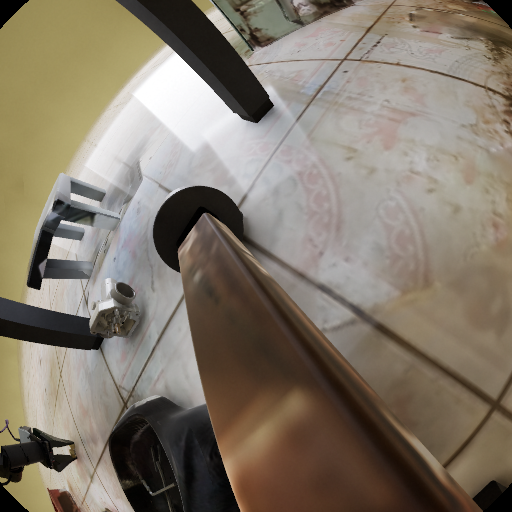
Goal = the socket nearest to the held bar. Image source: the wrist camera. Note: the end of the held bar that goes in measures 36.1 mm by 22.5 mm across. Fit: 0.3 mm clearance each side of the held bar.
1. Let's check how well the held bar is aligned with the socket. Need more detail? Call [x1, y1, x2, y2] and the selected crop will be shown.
[110, 140, 330, 360]
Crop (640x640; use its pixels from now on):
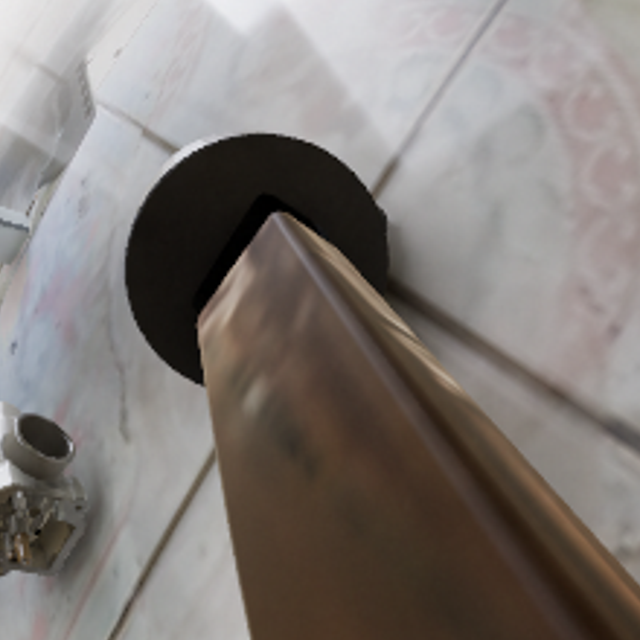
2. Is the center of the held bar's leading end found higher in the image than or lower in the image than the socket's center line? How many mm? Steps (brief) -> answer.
Leading end at [269, 290], socket at [260, 270]
Gap along the axis ≈ 13.6 mm
Pushed straight in, it lands at [261, 278]
Its miss has a component of 8.0 px down in the image
Scale that way ≈ 3.7 px/mm
Offset = 8.0 / 3.7 = 2.2 mm
Answer: Lower, 2.2 mm
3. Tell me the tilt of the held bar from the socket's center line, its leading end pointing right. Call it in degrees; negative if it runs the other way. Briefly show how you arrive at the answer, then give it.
Leading end at [269, 290]
50 mm back along its center line: [306, 376]
If it were straight, that would be at [311, 359]
The difference has a component of 5.9 px left
At about 5.5 px/mm, that's 5.9 / 5.5 = 1.1 mm
Its back end leans asin(1.1 / 50) = 1° that way, so its leading end points right
Answer: 1
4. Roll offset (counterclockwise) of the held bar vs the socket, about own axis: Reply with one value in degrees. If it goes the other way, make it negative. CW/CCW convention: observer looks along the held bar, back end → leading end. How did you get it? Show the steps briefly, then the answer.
Across its leading end, its midline runs from [228, 348] to [312, 231]
Matched to the socket, that would run from [230, 349] to [310, 230]
So it's rolled about 2° clockwise
Answer: -2
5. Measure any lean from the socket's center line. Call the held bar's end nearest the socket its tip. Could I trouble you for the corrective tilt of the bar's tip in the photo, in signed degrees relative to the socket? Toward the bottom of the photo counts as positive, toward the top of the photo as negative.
+4°
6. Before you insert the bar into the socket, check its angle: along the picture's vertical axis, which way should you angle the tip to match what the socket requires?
Down
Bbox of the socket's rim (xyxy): [187, 188, 333, 348]
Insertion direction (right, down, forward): [-0.36, -0.31, 0.88]
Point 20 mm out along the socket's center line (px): [271, 288]
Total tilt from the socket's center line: 4°
